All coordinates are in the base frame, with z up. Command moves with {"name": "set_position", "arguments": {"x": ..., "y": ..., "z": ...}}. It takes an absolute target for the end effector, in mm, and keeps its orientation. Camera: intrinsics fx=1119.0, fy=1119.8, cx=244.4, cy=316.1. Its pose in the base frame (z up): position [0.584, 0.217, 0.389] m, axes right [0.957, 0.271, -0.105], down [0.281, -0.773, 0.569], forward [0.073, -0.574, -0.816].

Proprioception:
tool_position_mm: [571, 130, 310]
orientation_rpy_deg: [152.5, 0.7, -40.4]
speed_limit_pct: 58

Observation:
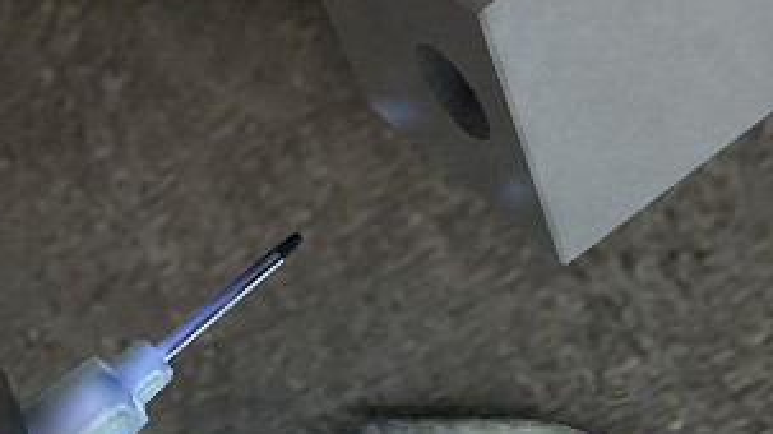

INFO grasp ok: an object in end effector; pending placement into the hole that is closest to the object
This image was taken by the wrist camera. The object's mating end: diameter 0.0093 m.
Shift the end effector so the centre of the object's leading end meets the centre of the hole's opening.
{"name": "set_position", "arguments": {"x": 582, "y": 145, "z": 298}}
